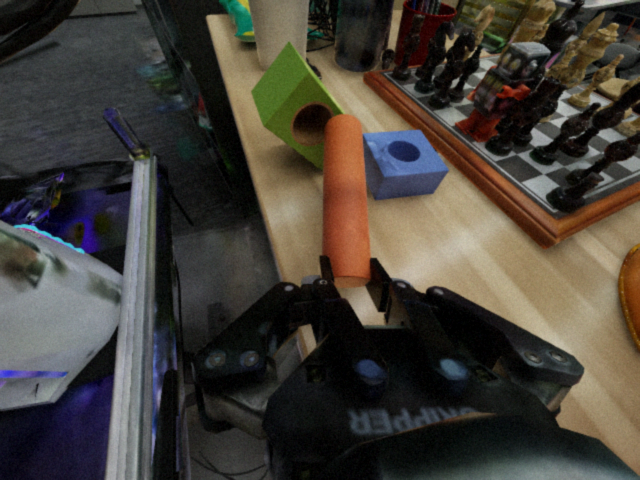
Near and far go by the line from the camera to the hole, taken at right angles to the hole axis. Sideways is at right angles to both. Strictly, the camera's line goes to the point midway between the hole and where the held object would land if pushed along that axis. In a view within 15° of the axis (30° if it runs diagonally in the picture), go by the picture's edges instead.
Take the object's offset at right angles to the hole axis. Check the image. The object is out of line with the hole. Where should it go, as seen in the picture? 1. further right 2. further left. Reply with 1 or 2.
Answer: 2
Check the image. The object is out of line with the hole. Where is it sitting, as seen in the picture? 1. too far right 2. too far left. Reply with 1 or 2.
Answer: 1
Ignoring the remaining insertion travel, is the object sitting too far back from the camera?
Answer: Yes.
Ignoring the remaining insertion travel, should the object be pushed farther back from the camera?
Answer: No.
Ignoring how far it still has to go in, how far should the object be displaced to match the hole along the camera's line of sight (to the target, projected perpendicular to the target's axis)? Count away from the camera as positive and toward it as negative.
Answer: -13 mm
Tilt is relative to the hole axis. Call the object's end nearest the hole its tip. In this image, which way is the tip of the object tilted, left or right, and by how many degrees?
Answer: Right, 21.5 degrees
